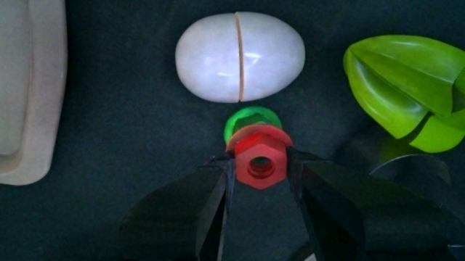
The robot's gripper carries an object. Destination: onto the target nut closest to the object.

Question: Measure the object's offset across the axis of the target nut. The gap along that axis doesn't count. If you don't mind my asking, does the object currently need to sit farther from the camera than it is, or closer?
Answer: farther

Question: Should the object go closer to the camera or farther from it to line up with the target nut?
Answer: Farther

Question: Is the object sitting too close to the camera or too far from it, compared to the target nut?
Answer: Too close

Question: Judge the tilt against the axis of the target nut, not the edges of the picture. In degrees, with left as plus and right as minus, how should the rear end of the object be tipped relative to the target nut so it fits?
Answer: -7°
